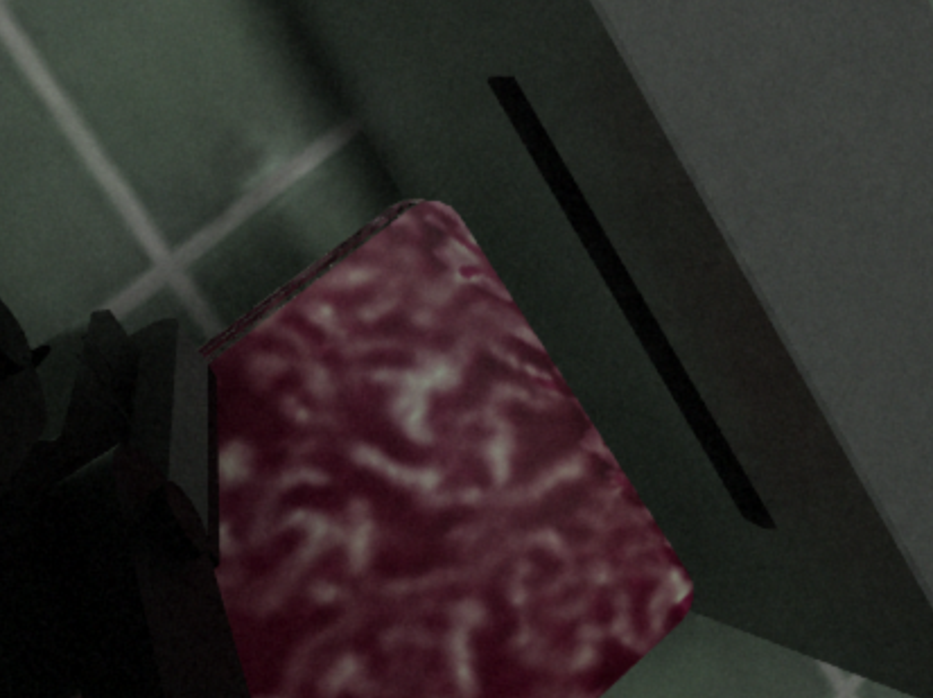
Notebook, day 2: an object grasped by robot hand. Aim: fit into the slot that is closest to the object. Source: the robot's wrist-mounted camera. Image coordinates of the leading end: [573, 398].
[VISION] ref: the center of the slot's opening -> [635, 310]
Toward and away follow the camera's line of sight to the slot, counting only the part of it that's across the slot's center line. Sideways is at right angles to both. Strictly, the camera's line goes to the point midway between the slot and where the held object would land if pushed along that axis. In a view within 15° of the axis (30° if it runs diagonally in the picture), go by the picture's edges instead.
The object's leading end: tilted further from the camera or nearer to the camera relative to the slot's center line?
Nearer
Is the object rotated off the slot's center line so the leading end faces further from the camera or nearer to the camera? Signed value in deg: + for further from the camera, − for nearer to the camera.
-9
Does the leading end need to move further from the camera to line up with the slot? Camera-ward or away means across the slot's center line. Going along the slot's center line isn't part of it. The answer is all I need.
No
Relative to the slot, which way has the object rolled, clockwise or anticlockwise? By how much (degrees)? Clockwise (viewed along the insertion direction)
3° clockwise
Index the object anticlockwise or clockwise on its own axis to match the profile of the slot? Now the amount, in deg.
3° anticlockwise
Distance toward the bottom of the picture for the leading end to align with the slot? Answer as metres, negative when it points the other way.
-0.0025
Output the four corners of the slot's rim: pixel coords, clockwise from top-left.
[484, 77], [511, 72], [779, 531], [745, 521]
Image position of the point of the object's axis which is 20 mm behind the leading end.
[432, 516]
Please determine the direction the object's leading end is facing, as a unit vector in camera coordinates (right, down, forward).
[0.79, -0.57, 0.24]
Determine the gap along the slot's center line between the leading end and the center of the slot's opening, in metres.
0.0101
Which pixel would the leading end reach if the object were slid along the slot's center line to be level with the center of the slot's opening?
[634, 342]
